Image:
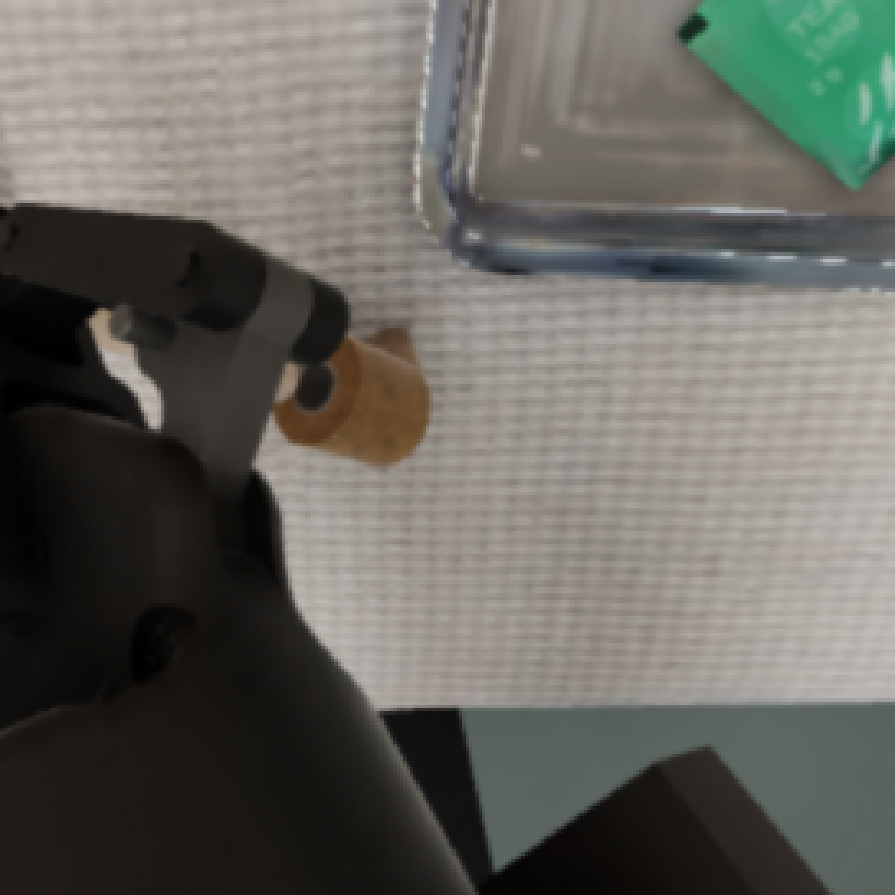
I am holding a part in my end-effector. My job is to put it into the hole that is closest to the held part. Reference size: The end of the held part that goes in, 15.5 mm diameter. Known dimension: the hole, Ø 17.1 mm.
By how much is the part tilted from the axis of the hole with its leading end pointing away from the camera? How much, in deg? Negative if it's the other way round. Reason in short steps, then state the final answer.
If it were straight, the part would be seen about 46° from end-on
It's seen about 44° from end-on
Its rear end leans 46 - 44 = 2° towards the camera, so its leading end points away from the camera
=> +2

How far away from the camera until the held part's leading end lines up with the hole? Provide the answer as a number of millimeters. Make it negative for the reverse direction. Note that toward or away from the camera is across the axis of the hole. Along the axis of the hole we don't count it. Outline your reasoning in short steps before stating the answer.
Leading end at (284, 380), hole at (314, 386)
Gap along the axis ≈ 15.9 mm
Pushed straight in, it lands at (315, 392)
Its miss has a component of 3.6 px towards the camera
Scale that way ≈ 2.1 px/mm
Offset = 3.6 / 2.1 = 1.7 mm
=> +1.7

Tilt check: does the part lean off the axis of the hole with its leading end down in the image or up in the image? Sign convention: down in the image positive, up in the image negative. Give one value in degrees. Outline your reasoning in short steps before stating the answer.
Leading end at (284, 380)
10 mm back along its center line: (263, 373)
If it were straight, that would be at (262, 373)
The difference has a component of 0.2 px down in the image
At about 3.12 px/mm, that's 0.2 / 3.12 = 0.1 mm
Its rear end leans asin(0.1 / 10) = 1° that way, so its leading end points up in the image
=> -1

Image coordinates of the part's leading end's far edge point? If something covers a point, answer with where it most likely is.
(269, 375)

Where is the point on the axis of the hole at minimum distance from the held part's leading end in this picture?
(282, 374)
